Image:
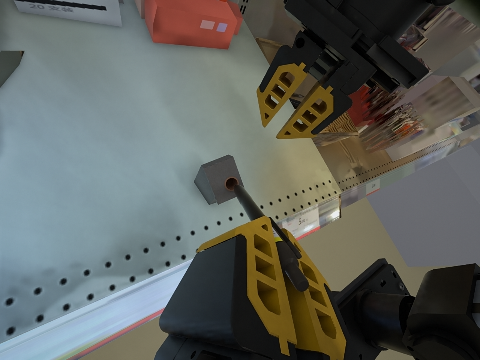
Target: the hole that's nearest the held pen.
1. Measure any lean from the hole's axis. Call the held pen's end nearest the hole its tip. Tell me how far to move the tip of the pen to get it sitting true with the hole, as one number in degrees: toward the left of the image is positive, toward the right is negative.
3°
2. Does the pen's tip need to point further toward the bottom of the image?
Yes
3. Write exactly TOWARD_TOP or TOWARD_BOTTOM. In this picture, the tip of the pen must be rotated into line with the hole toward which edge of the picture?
TOWARD_BOTTOM
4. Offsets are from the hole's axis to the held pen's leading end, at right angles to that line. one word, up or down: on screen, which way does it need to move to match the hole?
up
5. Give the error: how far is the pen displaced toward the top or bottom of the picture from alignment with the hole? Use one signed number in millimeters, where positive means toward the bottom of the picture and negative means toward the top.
+2.3 mm
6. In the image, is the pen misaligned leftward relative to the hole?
No
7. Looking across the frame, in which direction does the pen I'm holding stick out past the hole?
To the right.
